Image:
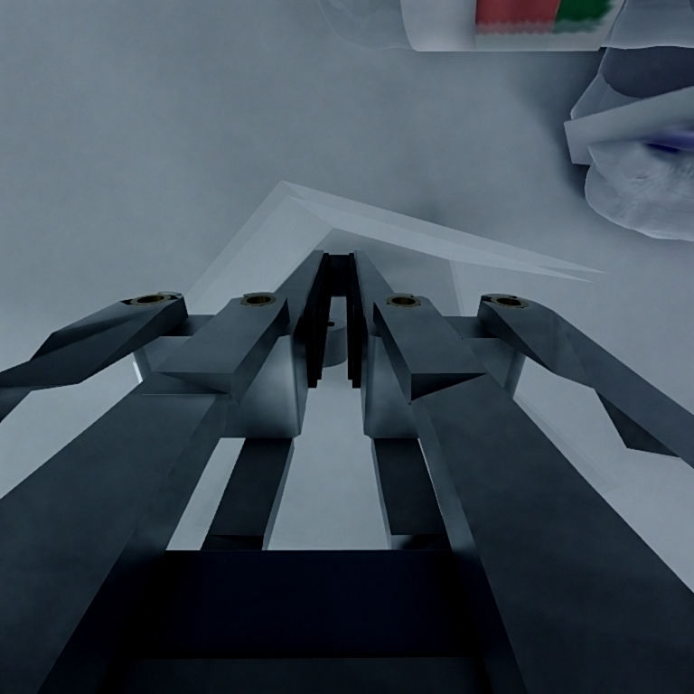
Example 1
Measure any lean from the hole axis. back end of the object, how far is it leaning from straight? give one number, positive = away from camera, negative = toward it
+11°
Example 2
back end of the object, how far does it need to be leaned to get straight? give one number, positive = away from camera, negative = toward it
-11°
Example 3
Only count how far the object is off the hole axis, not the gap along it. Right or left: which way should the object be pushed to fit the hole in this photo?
It should be pushed to the left.
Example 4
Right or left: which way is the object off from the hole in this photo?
It's off to the right.
